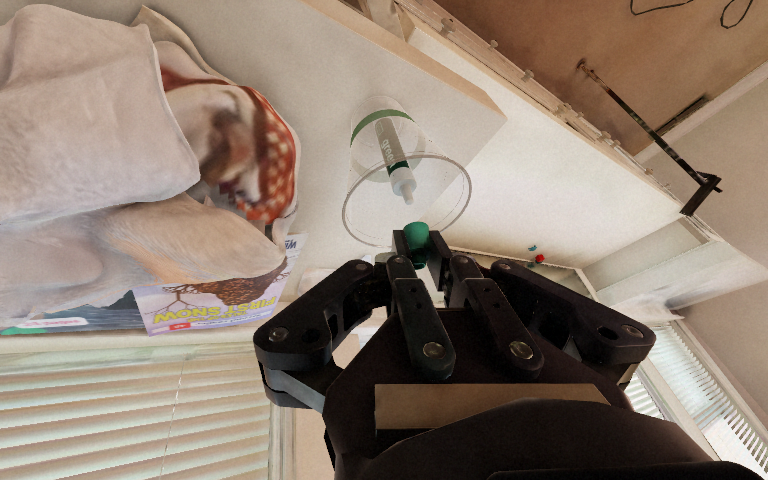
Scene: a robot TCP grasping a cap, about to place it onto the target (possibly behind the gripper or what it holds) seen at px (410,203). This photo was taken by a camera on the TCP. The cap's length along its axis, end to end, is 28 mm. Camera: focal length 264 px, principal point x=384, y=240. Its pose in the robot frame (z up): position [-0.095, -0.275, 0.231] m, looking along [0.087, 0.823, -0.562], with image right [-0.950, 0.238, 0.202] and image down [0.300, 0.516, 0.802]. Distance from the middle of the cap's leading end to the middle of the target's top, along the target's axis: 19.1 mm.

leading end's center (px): x=415, y=228
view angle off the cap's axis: 55 degrees
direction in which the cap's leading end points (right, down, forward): [0.02, -0.85, 0.53]
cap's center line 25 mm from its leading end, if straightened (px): x=426, y=260
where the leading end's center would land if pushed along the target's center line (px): x=408, y=207
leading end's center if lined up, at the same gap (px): x=417, y=225
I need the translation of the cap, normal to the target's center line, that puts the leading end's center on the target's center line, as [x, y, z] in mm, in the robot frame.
[-2.1, -3.1, 0.0]
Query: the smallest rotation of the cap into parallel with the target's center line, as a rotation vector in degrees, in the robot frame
[0, -13, 0]
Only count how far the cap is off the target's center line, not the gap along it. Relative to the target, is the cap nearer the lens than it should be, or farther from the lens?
Farther
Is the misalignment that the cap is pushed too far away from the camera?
Yes
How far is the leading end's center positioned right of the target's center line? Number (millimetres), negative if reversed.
-2.2
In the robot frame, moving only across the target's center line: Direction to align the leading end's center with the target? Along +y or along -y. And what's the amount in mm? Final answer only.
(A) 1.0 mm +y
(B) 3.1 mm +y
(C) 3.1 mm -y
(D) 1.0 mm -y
C
